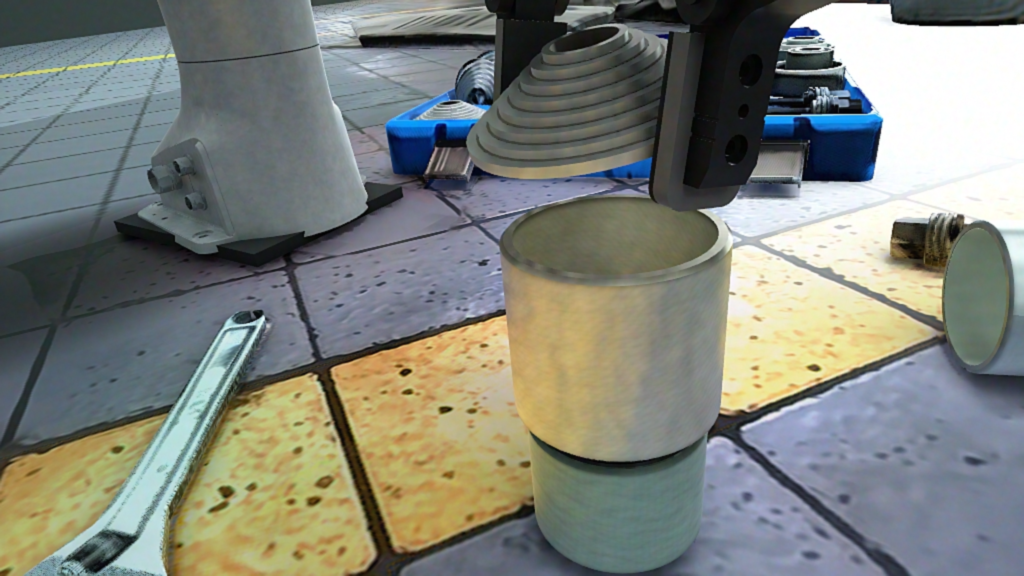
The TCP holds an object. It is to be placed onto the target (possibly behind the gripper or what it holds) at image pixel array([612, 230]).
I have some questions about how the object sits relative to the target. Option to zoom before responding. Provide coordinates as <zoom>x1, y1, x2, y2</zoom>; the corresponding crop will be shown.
<zoom>370, 0, 780, 410</zoom>
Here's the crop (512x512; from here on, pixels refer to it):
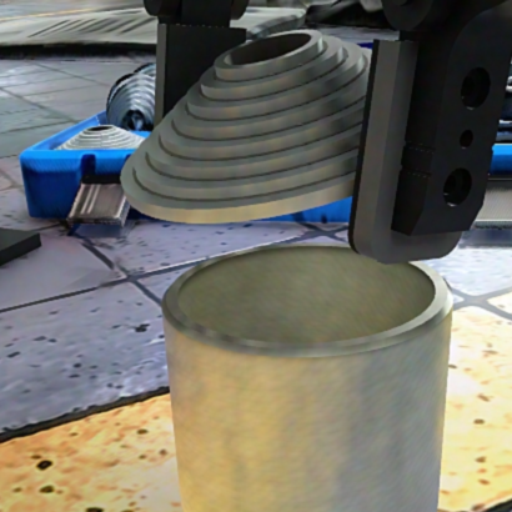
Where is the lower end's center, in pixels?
[287, 144]
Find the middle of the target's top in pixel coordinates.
[303, 287]
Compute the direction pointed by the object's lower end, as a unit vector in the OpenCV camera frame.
[0.27, 0.81, 0.53]
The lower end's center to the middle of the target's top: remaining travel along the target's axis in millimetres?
34.9 mm
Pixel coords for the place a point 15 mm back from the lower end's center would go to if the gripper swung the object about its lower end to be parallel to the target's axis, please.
[285, 73]
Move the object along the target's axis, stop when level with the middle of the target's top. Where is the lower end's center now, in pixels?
[290, 290]
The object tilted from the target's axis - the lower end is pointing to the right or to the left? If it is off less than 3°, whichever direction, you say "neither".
right
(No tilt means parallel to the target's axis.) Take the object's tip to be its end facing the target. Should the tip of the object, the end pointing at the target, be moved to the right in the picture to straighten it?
No
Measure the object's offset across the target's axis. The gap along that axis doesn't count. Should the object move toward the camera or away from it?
away
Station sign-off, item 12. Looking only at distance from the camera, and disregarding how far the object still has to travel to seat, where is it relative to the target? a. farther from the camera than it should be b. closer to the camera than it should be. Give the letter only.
b
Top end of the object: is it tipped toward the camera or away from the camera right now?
toward
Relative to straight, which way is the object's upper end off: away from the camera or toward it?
Its upper end is off toward the camera.
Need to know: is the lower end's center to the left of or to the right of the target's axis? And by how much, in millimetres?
3.1 mm left
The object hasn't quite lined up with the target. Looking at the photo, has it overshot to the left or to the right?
It has overshot to the left.
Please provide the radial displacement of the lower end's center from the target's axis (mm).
3.5
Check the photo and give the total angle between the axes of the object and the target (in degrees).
12
